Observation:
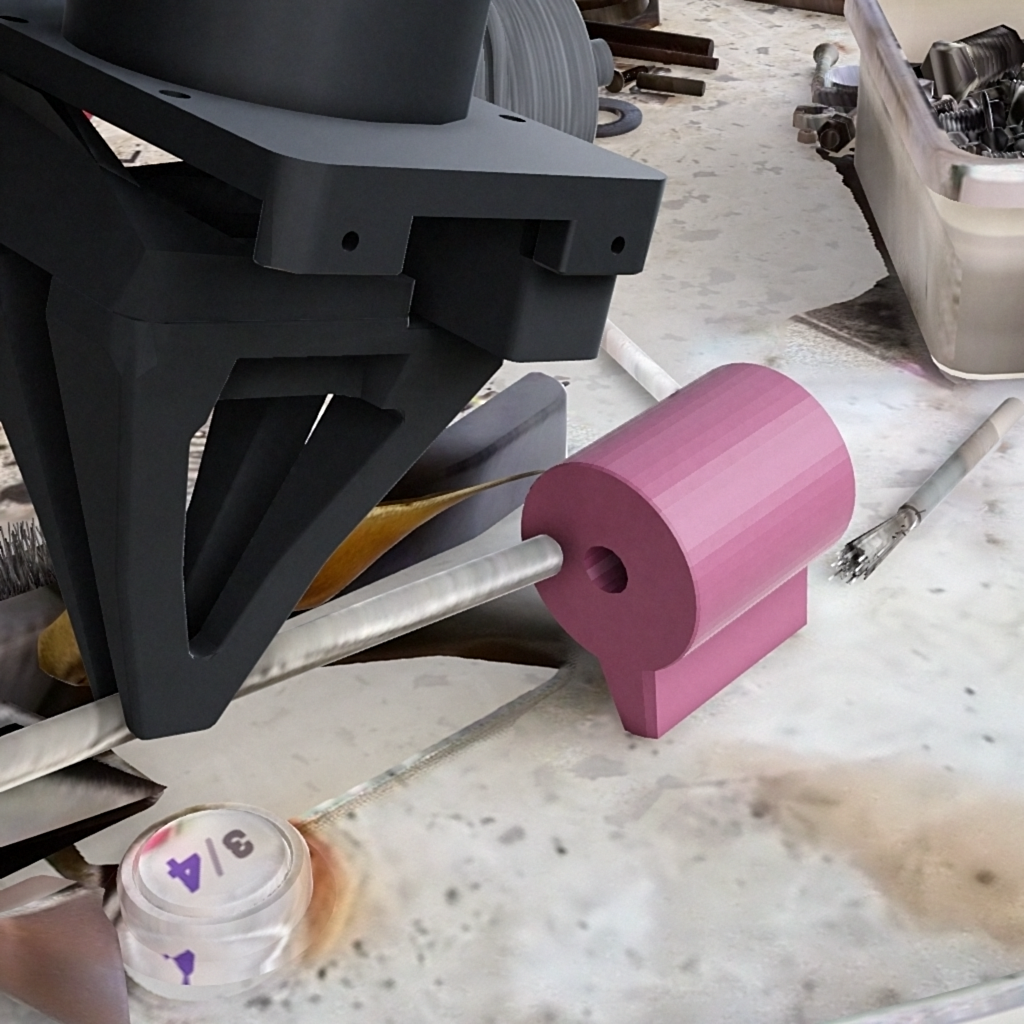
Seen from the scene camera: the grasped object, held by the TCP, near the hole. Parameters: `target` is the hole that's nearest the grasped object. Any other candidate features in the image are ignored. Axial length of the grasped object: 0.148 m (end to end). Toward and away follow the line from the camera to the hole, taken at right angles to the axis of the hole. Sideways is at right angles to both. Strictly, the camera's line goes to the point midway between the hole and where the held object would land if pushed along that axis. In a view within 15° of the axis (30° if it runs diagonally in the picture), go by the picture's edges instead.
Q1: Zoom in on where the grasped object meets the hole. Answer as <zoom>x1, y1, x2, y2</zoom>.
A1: <zoom>410, 410, 670, 670</zoom>
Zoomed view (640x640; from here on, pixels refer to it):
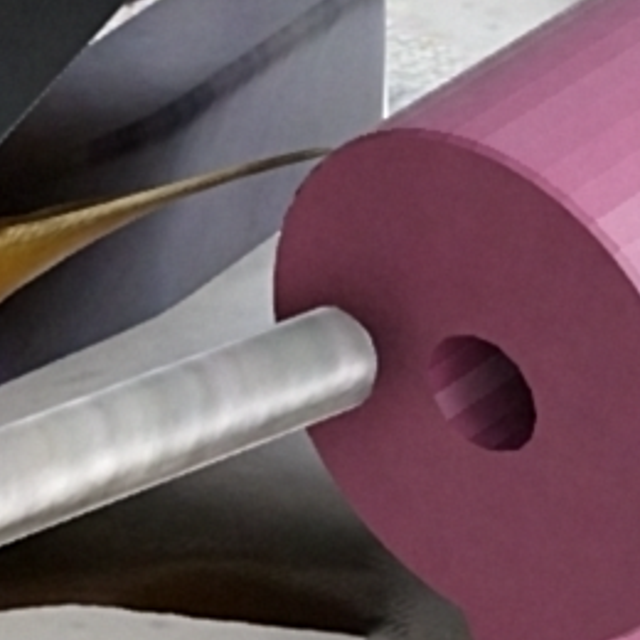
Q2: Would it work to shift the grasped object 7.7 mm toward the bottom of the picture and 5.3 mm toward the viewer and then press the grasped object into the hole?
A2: Not yet. Swing the grasped object's rear end 10° toward the bottom of the picture and 2° toward the viewer, pivoting on its leading end. Then make that move, and push it straight in.
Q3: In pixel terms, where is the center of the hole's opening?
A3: x=482, y=393
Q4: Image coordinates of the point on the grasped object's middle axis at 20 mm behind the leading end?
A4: x=135, y=431
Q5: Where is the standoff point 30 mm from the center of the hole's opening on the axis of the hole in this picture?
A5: x=202, y=582
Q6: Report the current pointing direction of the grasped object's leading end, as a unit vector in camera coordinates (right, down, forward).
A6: [0.77, -0.27, 0.57]
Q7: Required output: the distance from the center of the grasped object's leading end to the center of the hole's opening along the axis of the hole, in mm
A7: 3.5 mm
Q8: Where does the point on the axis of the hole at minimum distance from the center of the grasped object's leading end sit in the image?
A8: x=451, y=414
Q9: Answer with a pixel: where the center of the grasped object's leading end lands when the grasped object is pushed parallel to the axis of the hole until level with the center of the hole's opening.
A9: x=384, y=330
